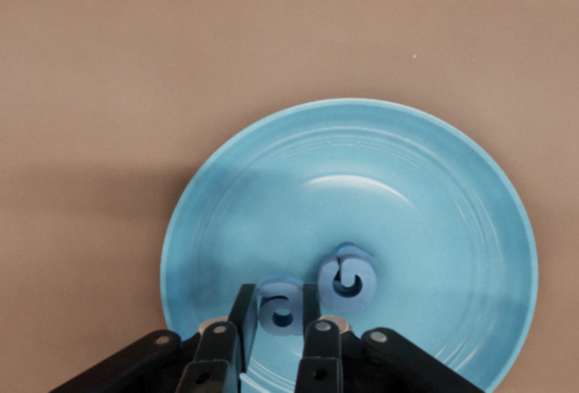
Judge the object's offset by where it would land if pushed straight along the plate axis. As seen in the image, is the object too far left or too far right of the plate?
Too far left
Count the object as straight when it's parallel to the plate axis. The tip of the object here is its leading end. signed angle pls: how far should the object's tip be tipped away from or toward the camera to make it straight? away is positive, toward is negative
+15°
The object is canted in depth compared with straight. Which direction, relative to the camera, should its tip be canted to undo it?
Away from the camera
